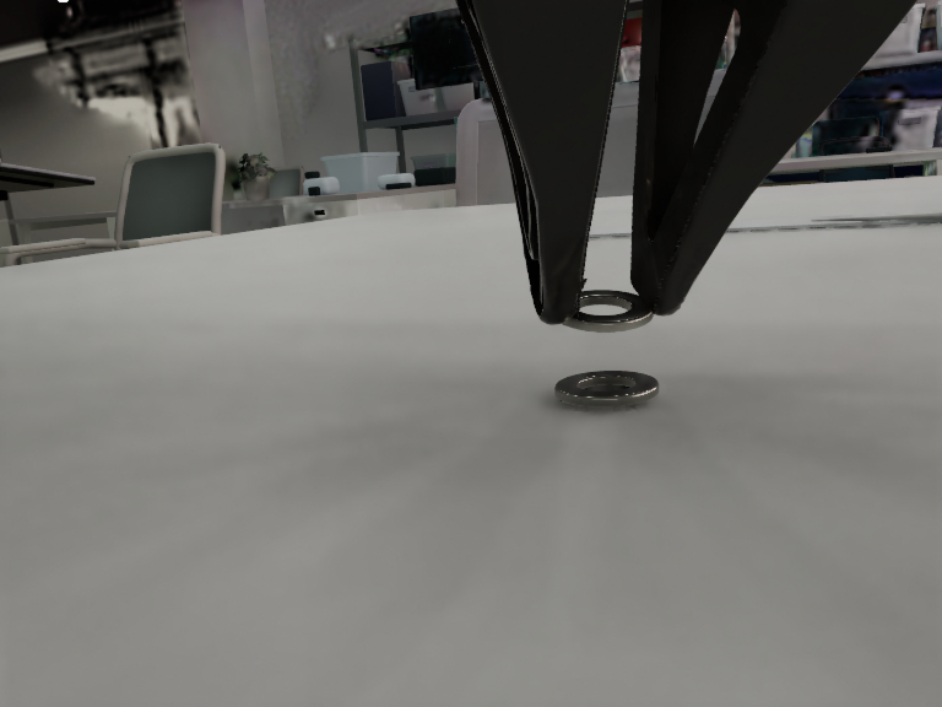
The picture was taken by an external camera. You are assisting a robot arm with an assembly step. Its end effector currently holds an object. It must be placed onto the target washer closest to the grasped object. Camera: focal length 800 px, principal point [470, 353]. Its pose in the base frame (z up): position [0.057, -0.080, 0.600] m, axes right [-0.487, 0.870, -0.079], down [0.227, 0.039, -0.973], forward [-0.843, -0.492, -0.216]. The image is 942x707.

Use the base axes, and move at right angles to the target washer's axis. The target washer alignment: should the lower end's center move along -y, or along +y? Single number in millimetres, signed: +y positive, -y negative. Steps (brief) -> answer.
Move right ≈ 0.1 mm, along [-0.35, 0.94, 0.00]
Move farther from the camera ≈ -8.8 mm, along [-0.94, -0.35, 0.00]
y: 0.1 × 0.94 + -8.8 × -0.35 = 3.2 mm
Answer: 3.2

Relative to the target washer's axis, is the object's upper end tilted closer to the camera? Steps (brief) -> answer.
If it were straight, the object would be seen about 80° from end-on
It's seen about 70° from end-on
Its upper end leans 80 - 70 = 10° closer to the camera, so its lower end points farther from the camera
Answer: Yes

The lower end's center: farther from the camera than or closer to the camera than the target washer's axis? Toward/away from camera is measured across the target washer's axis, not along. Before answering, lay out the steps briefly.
Lower end at [602, 314], target washer at [606, 382]
Gap along the axis ≈ 11.5 mm
Pushed straight on, it lands at [605, 370]
Its miss has a component of 11.4 px farther from the camera
Scale that way ≈ 1.3 px/mm
Offset = 11.4 / 1.3 = 8.8 mm
Answer: Farther

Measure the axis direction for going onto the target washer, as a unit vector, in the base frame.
[0.00, 0.00, -1.00]

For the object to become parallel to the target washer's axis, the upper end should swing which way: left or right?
Left

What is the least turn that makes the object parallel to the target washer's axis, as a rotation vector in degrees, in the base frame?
[7, -8, 0]

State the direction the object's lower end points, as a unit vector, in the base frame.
[-0.14, -0.12, -0.98]

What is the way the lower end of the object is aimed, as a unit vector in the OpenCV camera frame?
[0.04, 0.92, 0.39]
